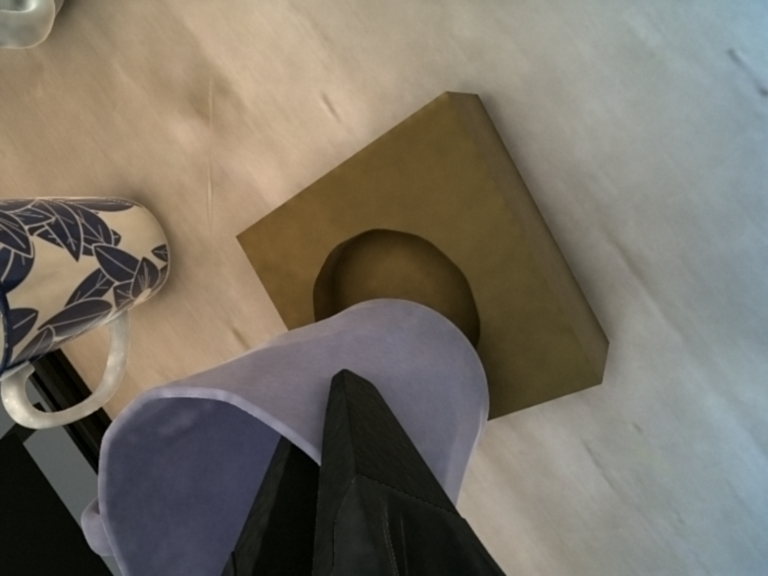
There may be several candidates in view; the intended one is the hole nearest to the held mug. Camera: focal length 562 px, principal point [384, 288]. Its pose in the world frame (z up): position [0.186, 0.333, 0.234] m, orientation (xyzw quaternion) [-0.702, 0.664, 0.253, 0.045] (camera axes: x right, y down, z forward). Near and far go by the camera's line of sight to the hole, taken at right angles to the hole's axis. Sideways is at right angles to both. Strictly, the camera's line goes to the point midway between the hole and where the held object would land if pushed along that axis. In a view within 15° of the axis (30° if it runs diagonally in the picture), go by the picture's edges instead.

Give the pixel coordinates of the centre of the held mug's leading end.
[401, 383]
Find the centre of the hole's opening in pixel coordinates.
[390, 318]
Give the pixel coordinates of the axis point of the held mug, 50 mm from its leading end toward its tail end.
[337, 448]
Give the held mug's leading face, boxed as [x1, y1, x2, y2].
[325, 299, 488, 464]
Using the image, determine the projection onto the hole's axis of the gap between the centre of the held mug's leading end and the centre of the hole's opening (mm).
13 mm
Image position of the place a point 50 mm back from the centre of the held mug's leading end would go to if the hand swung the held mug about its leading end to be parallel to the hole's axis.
[338, 452]
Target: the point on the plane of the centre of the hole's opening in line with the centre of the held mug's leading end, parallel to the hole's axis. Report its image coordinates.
[414, 370]
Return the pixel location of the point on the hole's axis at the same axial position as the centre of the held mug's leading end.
[377, 329]
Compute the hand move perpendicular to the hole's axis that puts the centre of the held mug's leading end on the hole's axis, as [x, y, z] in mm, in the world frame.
[20.8, 10.1, 0.0]
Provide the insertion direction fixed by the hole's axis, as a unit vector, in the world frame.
[0.00, 0.00, -1.00]
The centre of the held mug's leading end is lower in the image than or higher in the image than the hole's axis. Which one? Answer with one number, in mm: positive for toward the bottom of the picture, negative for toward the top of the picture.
21
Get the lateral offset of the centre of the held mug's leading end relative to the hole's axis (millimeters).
23 mm
